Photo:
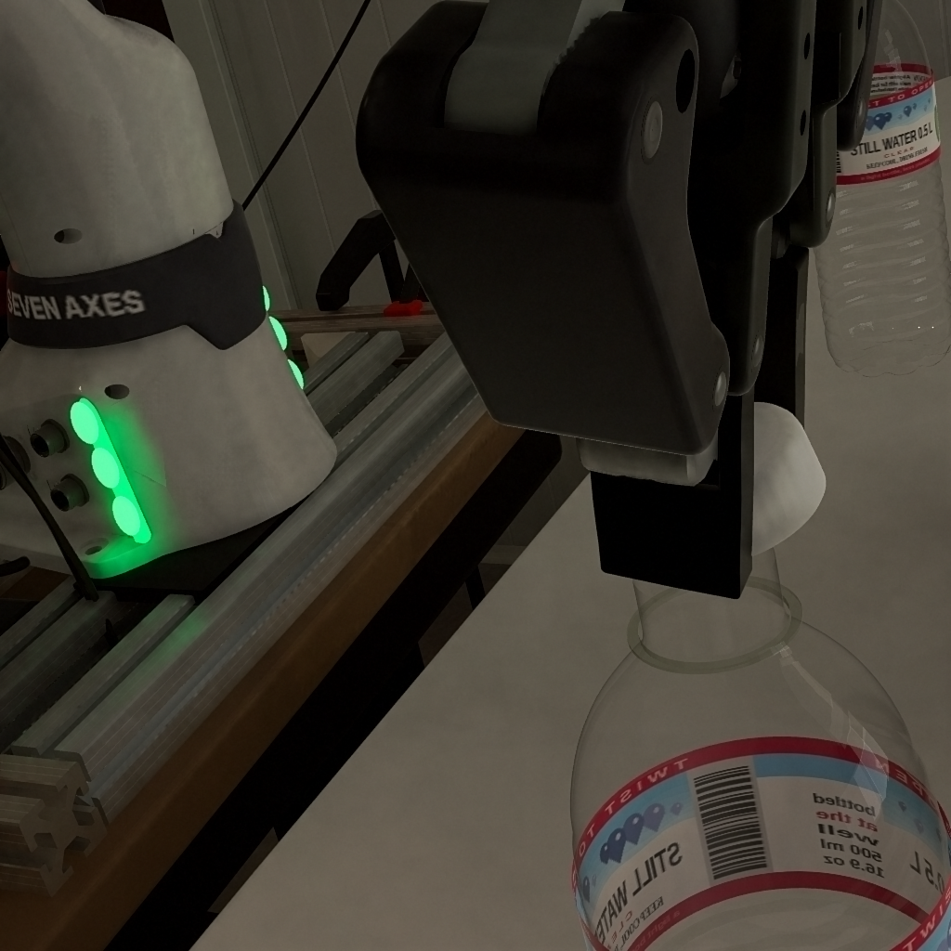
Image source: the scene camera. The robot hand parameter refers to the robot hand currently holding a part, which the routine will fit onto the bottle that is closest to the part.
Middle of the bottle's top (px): (702, 564)
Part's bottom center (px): (738, 511)
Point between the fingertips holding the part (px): (704, 510)
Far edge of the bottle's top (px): (697, 530)
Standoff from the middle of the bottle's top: 6 mm
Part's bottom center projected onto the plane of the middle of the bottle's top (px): (744, 545)
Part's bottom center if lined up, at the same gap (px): (696, 530)
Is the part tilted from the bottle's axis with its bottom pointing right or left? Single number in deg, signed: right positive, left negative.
13
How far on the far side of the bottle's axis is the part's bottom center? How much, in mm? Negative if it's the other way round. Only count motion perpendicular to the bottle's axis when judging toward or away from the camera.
4
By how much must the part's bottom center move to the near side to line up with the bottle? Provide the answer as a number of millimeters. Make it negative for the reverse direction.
4
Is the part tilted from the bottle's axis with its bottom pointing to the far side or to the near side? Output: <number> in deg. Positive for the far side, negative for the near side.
3
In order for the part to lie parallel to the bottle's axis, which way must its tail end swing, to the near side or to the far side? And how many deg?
3° to the far side
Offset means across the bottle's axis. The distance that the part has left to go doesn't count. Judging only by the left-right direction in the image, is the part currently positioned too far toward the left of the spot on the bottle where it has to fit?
No
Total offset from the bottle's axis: 8 mm
